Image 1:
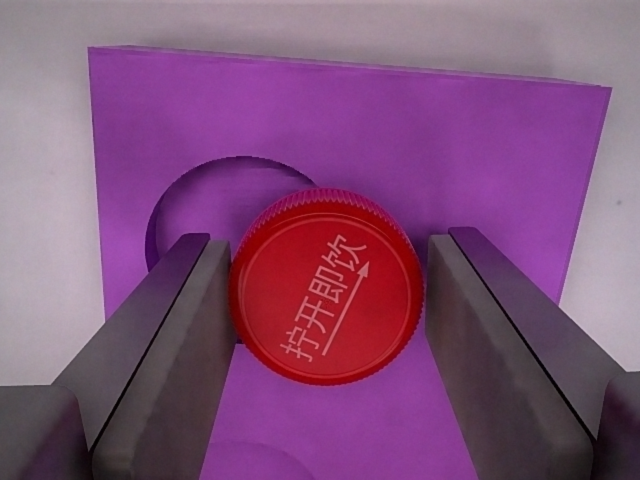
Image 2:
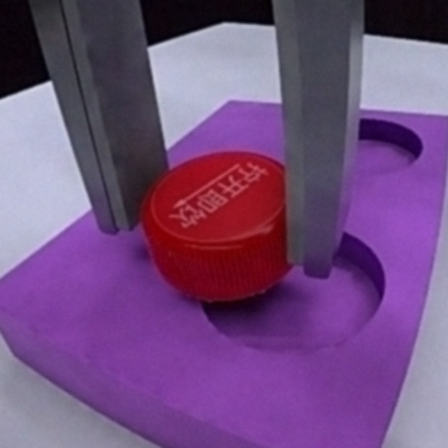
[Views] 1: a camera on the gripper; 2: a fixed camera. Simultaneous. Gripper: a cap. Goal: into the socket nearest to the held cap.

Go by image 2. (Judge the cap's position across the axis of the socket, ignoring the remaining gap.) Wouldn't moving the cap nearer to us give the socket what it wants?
Yes

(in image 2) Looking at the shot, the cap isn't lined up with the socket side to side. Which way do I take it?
Right

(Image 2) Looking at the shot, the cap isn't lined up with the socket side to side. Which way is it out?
Left

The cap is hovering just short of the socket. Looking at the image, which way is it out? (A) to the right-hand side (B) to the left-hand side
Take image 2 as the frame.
B

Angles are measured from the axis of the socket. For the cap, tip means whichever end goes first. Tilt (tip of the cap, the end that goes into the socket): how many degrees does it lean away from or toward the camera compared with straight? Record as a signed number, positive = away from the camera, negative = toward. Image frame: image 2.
6°

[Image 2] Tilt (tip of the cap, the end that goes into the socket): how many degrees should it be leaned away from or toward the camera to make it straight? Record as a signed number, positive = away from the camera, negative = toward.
-6°
